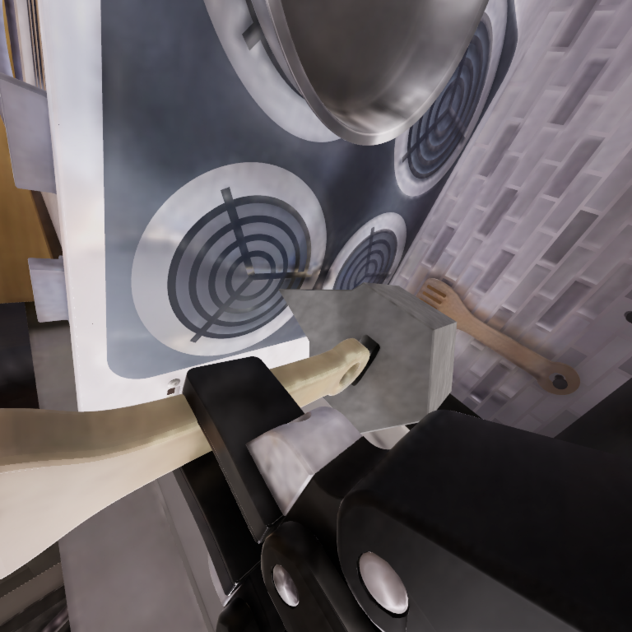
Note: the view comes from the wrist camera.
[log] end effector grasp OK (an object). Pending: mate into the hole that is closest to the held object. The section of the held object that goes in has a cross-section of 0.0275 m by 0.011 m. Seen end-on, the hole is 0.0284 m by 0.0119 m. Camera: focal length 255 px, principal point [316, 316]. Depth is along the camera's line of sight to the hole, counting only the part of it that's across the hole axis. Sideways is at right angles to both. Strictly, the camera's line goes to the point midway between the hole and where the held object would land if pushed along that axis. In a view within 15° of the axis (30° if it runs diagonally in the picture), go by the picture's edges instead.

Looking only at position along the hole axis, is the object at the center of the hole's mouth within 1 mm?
No
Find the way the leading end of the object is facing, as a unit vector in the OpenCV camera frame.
[0.65, -0.05, 0.76]
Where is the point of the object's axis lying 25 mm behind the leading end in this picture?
[327, 371]
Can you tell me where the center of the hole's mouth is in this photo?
[359, 360]
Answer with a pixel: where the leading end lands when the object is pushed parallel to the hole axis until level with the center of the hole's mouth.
[363, 359]
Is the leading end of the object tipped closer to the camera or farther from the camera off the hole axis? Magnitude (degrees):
0.8 degrees closer
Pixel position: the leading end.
[357, 361]
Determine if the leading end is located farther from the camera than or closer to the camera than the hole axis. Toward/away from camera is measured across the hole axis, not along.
Closer
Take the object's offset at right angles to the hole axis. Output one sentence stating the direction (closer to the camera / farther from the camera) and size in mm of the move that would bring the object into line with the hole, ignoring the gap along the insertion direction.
Move it 2.3 mm farther from the camera.
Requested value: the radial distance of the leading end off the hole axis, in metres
0.0023
